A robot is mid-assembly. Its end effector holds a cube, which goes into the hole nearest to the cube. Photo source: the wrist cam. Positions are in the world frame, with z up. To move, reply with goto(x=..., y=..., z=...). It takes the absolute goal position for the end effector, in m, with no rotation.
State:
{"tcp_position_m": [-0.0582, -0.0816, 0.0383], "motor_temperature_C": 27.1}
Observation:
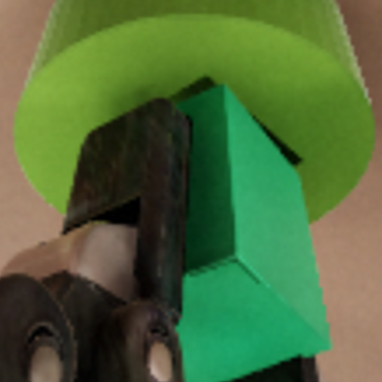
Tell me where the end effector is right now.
[-0.0582, -0.0816, 0.0383]
